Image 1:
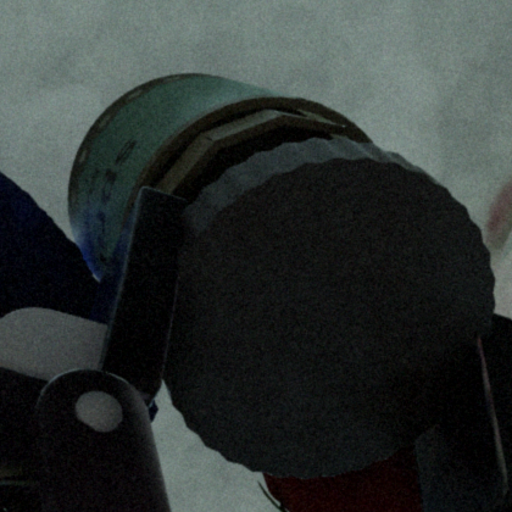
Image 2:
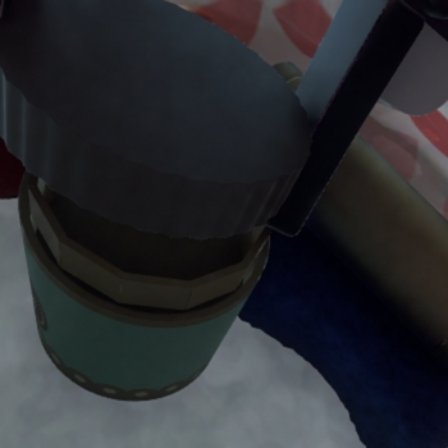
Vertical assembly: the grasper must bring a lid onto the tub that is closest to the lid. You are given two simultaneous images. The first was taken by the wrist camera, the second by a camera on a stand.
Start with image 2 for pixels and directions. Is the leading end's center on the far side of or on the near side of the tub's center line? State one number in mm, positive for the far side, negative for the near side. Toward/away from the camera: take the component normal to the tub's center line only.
4.2
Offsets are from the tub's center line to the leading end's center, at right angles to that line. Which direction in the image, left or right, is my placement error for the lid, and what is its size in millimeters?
Left, 2.6 mm
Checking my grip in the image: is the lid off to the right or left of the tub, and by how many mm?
Left, 2.6 mm
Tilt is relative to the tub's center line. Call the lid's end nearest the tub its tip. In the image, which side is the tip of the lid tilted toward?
Left
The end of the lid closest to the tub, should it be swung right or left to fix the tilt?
It should be swung right.
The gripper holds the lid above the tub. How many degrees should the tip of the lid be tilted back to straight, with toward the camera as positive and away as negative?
-10°
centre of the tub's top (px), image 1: (289, 256)
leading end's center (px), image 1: (314, 298)
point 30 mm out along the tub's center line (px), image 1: (382, 312)
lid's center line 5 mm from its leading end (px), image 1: (324, 313)
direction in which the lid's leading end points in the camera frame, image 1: [-0.30, -0.37, 0.88]
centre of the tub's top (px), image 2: (160, 184)
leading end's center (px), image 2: (153, 131)
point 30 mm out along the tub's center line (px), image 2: (197, 3)
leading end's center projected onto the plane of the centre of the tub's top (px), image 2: (148, 162)
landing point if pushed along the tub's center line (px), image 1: (296, 286)
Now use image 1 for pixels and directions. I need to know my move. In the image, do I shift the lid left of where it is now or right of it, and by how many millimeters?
Left of it, 1.1 mm
